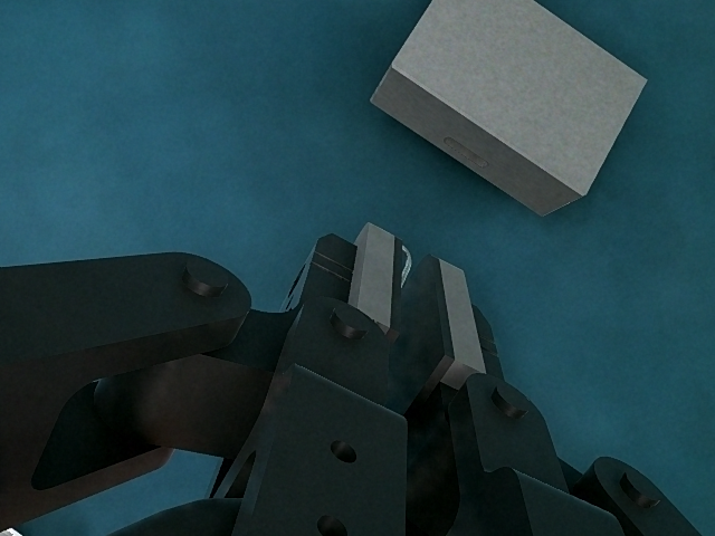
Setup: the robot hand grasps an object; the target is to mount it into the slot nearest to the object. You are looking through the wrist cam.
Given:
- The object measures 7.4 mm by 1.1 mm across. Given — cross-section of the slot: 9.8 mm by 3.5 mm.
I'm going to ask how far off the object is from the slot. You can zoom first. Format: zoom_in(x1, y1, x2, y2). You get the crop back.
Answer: zoom_in(320, 100, 510, 290)
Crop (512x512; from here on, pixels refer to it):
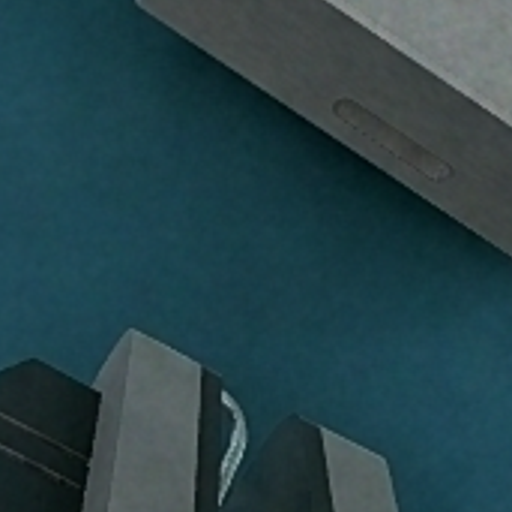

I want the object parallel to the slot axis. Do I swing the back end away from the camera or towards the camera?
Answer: Away

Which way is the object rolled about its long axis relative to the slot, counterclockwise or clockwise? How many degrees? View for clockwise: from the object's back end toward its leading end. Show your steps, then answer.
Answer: Across its leading end, its midline runs from [183, 367] to [251, 406]
Matched to the slot, that would run from [183, 368] to [252, 406]
So it's rolled about 2° clockwise
=> Clockwise, 2 degrees

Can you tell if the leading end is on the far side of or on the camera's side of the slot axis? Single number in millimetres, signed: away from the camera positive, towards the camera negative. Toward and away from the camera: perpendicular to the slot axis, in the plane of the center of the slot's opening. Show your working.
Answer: Leading end at [217, 387], slot at [393, 140]
Gap along the axis ≈ 24.6 mm
Pushed straight in, it lands at [373, 125]
Its miss has a component of 3.0 px towards the camera
Scale that way ≈ 5.77 px/mm
Offset = 3.0 / 5.77 = 0.5 mm
=> -0.5

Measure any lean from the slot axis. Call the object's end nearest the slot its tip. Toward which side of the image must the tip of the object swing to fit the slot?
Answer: Right

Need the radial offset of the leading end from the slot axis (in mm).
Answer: 2.0 mm
